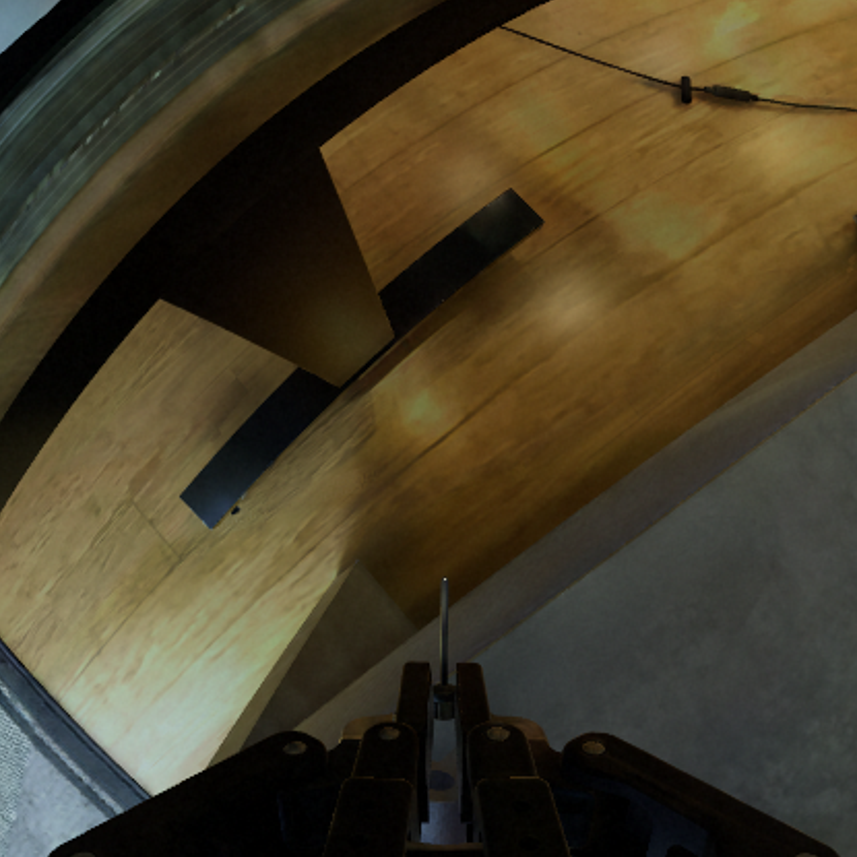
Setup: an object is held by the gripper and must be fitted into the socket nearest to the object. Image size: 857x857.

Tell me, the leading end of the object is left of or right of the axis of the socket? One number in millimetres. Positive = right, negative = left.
-0.4
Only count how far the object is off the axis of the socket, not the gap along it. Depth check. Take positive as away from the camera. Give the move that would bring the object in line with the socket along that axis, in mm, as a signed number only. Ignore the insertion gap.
+3.2
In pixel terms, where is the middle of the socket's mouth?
[436, 780]
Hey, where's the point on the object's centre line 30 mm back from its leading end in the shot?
[444, 609]
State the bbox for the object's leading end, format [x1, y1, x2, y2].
[429, 709, 457, 721]
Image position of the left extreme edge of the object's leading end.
[429, 715]
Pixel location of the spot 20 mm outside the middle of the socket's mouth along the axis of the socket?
[444, 718]
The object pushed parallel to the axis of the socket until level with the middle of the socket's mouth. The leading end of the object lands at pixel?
[434, 785]
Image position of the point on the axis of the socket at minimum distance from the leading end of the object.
[445, 710]
